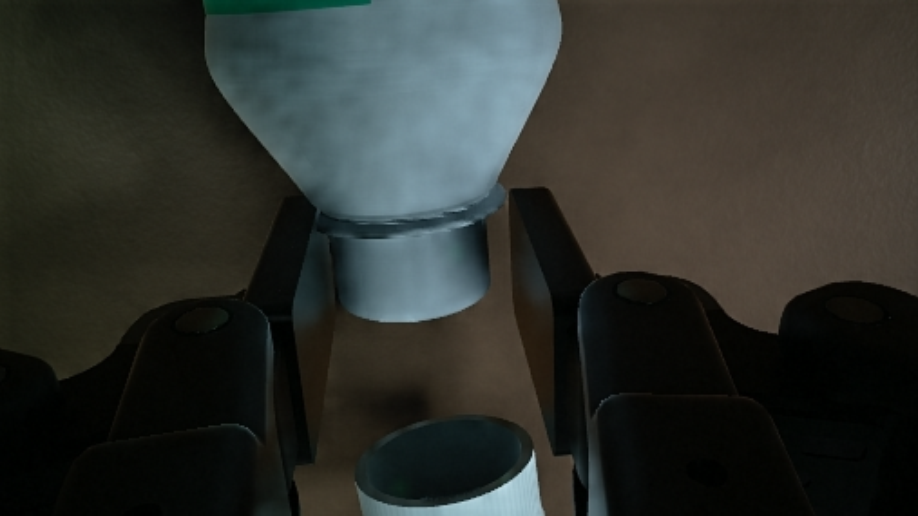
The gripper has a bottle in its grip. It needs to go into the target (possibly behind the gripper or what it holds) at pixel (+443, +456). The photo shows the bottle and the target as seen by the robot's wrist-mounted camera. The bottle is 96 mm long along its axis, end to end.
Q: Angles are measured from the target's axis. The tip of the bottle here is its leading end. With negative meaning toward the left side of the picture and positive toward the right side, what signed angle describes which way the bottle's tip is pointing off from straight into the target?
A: -2.9°

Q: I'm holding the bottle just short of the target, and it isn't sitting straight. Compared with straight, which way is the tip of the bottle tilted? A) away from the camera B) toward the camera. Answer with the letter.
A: A
